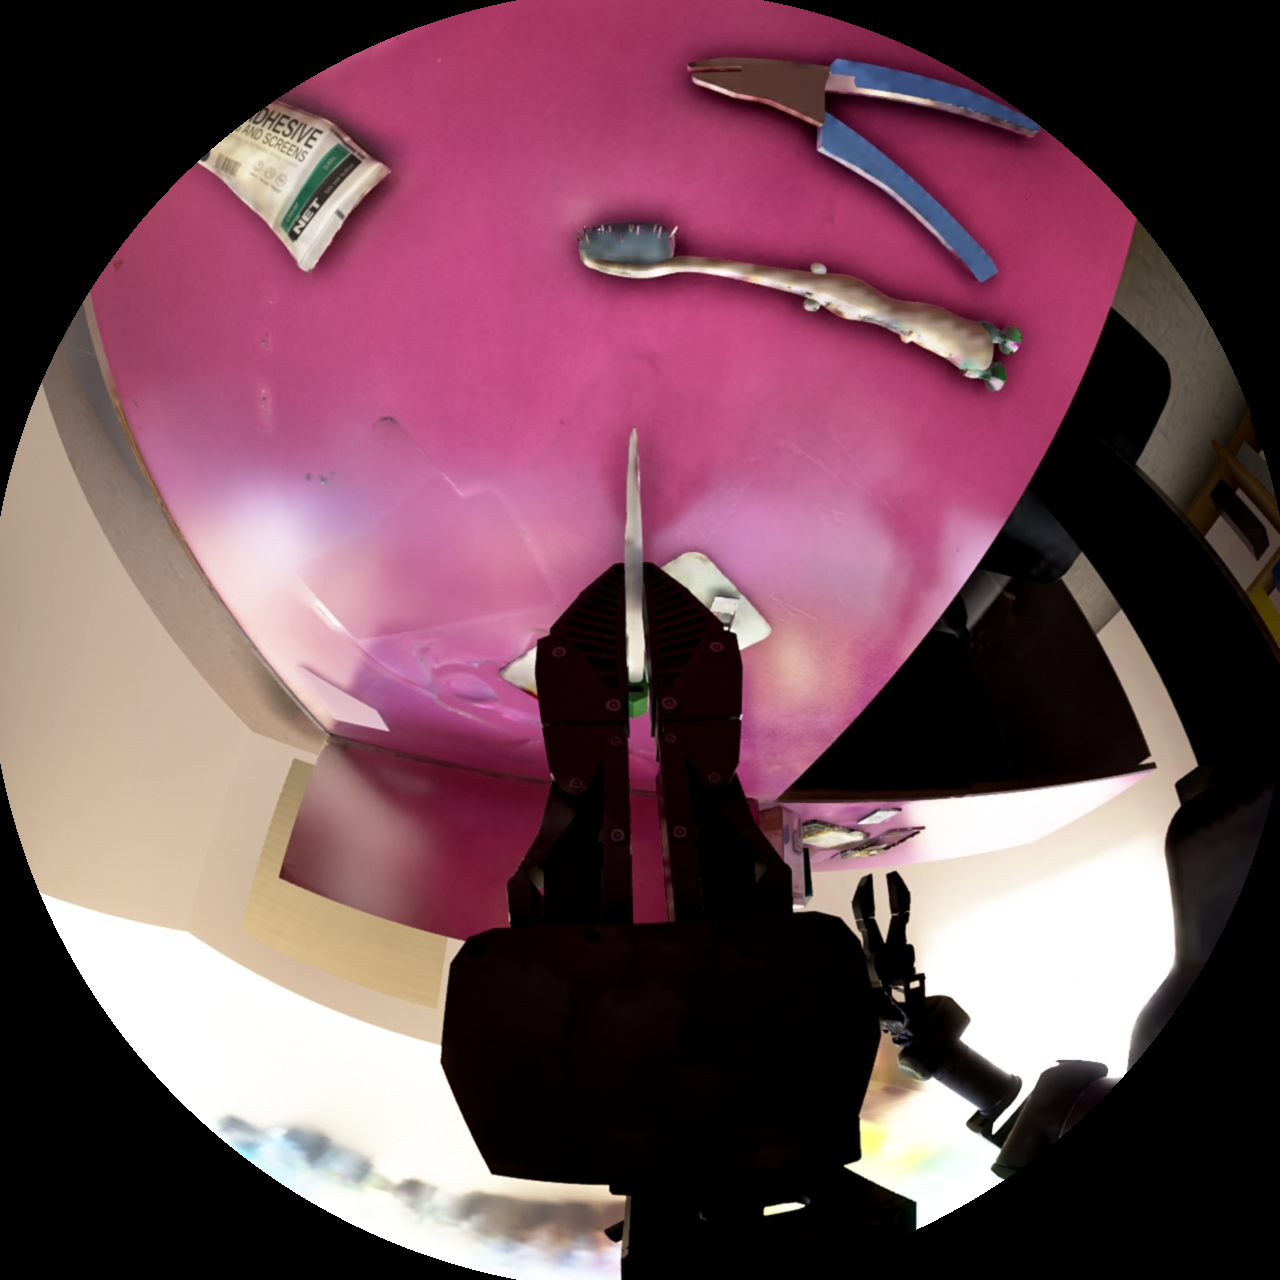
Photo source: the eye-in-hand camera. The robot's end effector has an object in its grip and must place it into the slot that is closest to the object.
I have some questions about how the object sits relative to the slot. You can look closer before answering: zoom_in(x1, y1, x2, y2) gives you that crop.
zoom_in(600, 630, 700, 730)
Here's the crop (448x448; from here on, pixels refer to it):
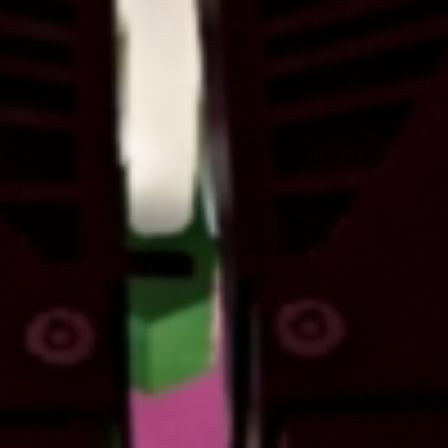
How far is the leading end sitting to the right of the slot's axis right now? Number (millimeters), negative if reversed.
0.6
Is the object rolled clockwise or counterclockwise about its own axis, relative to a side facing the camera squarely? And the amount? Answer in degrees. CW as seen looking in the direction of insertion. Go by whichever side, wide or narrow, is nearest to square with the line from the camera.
4° counterclockwise
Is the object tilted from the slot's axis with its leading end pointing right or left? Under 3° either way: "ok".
ok
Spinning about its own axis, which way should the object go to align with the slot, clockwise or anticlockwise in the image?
It should go clockwise.
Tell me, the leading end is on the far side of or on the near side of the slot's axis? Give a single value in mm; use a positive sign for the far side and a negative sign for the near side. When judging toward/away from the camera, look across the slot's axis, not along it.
4.1
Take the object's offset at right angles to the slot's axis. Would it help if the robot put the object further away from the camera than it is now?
No
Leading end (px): [158, 227]
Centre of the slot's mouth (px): [154, 263]
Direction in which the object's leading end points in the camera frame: [-0.01, 0.64, 0.77]
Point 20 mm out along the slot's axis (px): [153, 162]
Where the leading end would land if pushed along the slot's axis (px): [158, 234]
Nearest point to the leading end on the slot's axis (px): [154, 256]
